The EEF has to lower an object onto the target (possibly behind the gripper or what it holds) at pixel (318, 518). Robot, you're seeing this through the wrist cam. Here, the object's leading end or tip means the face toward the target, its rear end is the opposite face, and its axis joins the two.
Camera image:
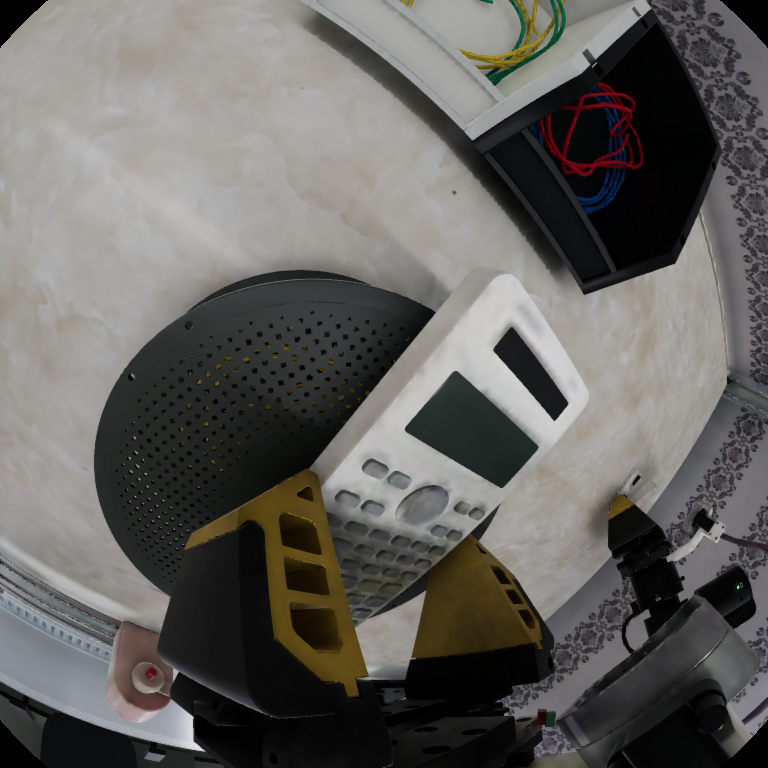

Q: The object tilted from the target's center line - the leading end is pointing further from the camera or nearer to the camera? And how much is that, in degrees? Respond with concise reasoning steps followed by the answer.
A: Leading end at (394, 499)
10 mm back along its center line: (404, 517)
If it were straight, that would be at (403, 516)
The difference has a component of 2.1 px further from the camera
At about 1.89 px/mm, that's 2.1 / 1.89 = 1.1 mm
Its rear end leans asin(1.1 / 10) = 6° that way, so its leading end points nearer to the camera
Answer: 6° nearer

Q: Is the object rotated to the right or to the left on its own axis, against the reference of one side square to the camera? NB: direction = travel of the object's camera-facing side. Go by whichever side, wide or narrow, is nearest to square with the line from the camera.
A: Left

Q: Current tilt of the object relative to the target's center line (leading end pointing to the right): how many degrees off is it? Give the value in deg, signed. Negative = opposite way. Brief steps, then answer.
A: Leading end at (394, 499)
10 mm back along its center line: (404, 517)
If it were straight, that would be at (403, 516)
The difference has a component of 0.9 px to the right
At about 2.81 px/mm, that's 0.9 / 2.81 = 0.3 mm
Its rear end leans asin(0.3 / 10) = 2° that way, so its leading end points to the left
Answer: -2

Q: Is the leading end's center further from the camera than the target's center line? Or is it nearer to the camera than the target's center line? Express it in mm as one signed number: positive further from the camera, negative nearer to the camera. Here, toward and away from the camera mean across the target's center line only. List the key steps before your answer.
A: Leading end at (394, 499), target at (318, 518)
Gap along the axis ≈ 20.1 mm
Pushed straight on, it lands at (378, 469)
Its miss has a component of 27.7 px nearer to the camera
Scale that way ≈ 1.75 px/mm
Offset = 27.7 / 1.75 = 15.8 mm
Answer: -15.8

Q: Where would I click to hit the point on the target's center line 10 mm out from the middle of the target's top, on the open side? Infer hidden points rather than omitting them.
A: (322, 534)

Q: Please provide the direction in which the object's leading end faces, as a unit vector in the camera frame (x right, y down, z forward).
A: [-0.35, -0.44, 0.83]

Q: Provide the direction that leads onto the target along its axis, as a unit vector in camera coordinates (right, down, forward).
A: [-0.30, -0.36, 0.88]
